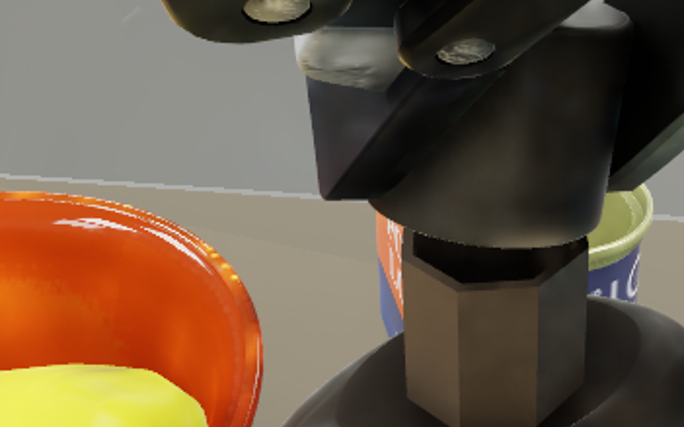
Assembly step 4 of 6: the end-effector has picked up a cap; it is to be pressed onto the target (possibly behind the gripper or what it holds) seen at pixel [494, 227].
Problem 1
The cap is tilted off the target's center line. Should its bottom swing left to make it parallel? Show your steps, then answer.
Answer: Bottom at (484, 202)
10 mm back along its center line: (496, 126)
If it were straight, that would be at (483, 136)
The difference has a component of 13.1 px right
At about 8.12 px/mm, that's 13.1 / 8.12 = 1.6 mm
Its back end leans asin(1.6 / 10) = 9° that way, so its bottom points left
Answer: No
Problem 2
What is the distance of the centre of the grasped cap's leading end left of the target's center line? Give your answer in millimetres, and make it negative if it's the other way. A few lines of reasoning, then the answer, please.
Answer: Bottom at (484, 202), target at (494, 227)
Gap along the axis ≈ 4.9 mm
Pushed straight on, it lands at (484, 233)
Its miss has a component of 10.3 px left
Scale that way ≈ 7.84 px/mm
Offset = 10.3 / 7.84 = 1.3 mm
Answer: 1.3
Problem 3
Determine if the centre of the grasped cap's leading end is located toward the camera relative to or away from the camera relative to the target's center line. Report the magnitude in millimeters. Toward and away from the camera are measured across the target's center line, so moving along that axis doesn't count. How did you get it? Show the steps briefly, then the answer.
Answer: Bottom at (484, 202), target at (494, 227)
Gap along the axis ≈ 4.9 mm
Pushed straight on, it lands at (484, 233)
Its miss has a component of 5.6 px toward the camera
Scale that way ≈ 4.84 px/mm
Offset = 5.6 / 4.84 = 1.2 mm
Answer: Toward, 1.2 mm
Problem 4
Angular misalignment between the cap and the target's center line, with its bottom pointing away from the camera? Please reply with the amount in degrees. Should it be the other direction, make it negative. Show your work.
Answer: If it were straight, the cap would be seen about 54° from end-on
It's seen about 71° from end-on
Its back end leans 71 - 54 = 17° away from the camera, so its bottom points toward the camera
Answer: -17
